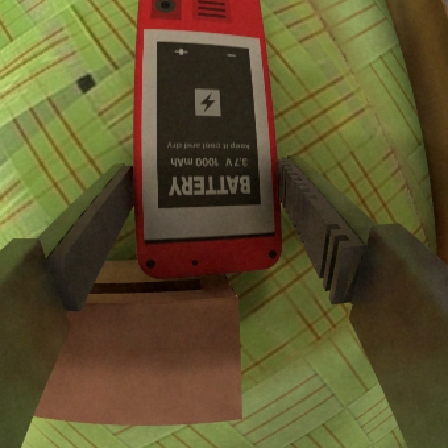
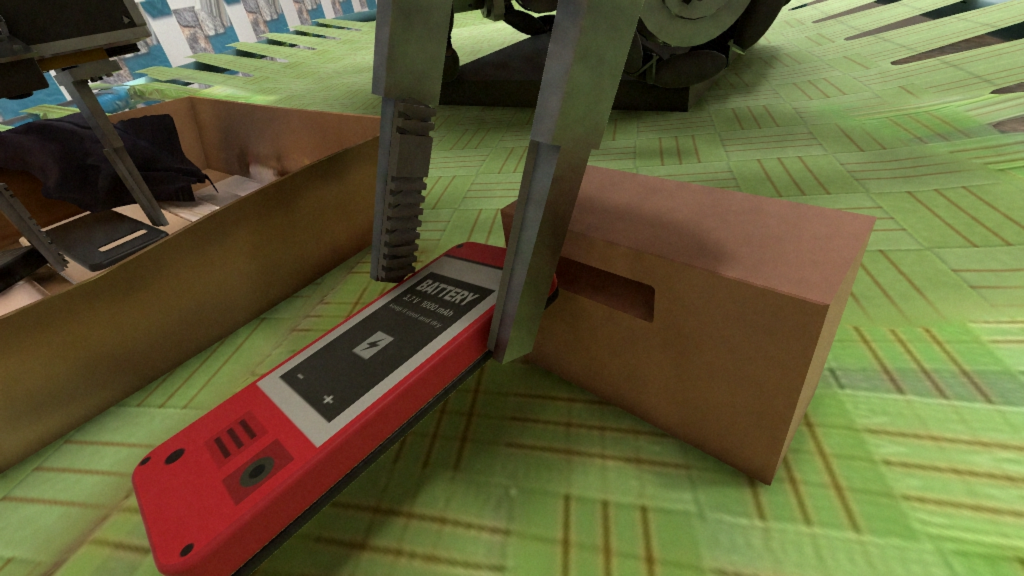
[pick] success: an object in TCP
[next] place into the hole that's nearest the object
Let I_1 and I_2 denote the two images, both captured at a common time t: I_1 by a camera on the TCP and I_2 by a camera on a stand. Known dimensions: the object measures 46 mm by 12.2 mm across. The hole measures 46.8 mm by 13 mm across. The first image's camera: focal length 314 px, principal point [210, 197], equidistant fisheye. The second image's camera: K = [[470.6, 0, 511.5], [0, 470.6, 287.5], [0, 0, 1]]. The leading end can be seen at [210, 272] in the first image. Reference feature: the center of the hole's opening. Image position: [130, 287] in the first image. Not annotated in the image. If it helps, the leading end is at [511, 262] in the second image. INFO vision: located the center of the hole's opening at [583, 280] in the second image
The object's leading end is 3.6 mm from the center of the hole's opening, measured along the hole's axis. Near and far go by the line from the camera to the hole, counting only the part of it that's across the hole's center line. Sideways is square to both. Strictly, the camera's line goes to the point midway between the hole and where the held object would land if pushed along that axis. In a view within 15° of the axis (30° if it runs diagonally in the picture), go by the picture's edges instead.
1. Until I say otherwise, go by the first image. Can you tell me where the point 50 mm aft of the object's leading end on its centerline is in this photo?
[203, 118]
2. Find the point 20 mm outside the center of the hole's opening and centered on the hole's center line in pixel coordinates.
[124, 226]
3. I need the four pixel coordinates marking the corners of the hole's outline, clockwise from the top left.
[56, 293], [69, 283], [201, 279], [203, 289]
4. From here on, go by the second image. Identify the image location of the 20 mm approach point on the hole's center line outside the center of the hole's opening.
[542, 316]
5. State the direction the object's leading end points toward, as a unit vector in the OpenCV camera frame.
[0.66, -0.54, 0.52]
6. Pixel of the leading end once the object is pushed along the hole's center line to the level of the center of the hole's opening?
[518, 257]
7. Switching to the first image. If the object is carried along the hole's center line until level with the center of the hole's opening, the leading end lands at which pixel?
[211, 283]
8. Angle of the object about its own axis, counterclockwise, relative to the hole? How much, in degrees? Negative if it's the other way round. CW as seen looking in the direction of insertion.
8.9
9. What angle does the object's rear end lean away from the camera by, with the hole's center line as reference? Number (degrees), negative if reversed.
2.7
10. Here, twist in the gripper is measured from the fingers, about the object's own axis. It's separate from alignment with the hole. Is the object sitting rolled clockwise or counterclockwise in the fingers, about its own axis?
counterclockwise
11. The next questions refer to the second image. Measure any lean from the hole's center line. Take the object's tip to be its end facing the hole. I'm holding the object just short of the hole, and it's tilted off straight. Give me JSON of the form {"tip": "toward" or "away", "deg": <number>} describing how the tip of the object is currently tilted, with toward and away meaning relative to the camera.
{"tip": "toward", "deg": 2.7}
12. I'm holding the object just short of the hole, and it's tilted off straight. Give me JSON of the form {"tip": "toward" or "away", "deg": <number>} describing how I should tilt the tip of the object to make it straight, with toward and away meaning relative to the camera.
{"tip": "away", "deg": 2.7}
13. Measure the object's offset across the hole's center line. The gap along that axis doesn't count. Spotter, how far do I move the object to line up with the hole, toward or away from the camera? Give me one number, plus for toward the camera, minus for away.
+18.4 mm
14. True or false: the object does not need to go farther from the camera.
True
